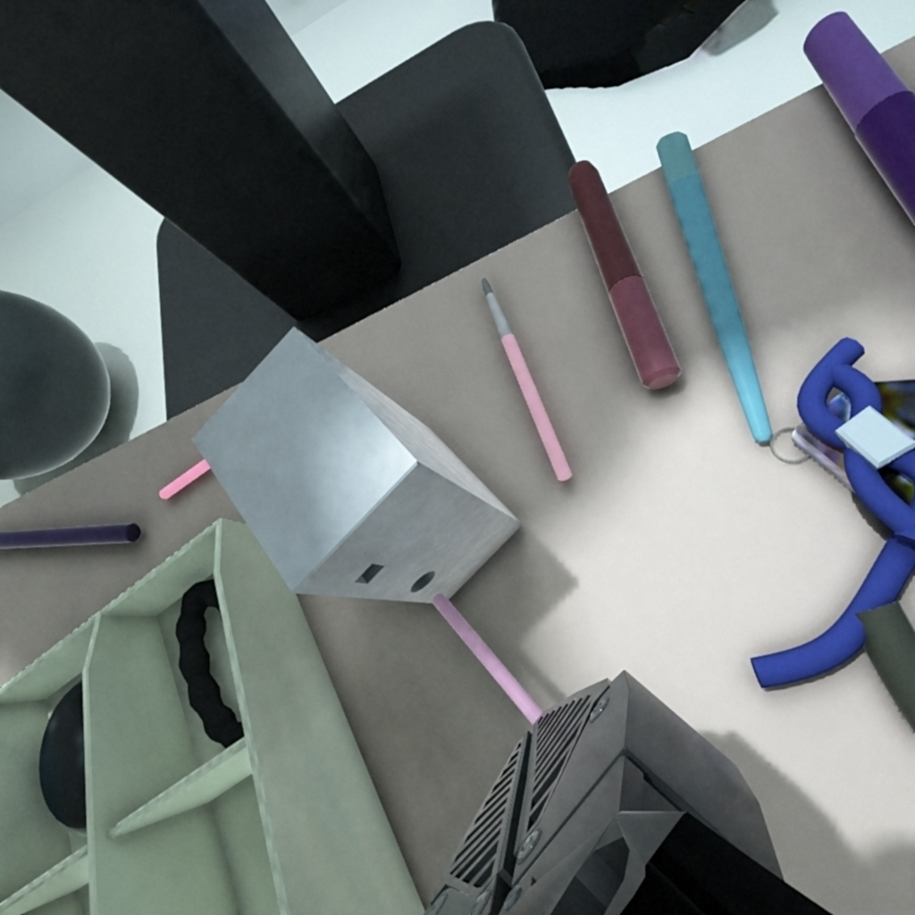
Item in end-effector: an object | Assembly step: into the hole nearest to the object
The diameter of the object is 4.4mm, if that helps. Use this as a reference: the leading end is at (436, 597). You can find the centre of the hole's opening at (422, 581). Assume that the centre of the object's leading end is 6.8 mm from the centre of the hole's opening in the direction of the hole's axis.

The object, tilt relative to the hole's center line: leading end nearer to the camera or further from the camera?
Further

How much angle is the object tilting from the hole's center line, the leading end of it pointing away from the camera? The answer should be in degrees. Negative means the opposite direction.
10

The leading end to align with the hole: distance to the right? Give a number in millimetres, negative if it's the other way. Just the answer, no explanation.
-0.4

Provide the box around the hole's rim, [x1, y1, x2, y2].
[410, 571, 435, 592]

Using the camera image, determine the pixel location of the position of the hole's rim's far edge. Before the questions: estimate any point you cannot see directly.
(426, 585)

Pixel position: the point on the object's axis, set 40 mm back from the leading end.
(517, 694)

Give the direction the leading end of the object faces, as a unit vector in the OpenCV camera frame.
[-0.60, -0.54, 0.59]

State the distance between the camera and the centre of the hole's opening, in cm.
18.9 cm

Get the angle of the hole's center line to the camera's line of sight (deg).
71°

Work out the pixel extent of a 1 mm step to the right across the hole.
3.1

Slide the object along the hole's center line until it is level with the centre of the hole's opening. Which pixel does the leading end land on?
(424, 581)

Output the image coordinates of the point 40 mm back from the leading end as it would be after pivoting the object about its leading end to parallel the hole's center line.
(519, 699)

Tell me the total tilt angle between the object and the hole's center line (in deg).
10°
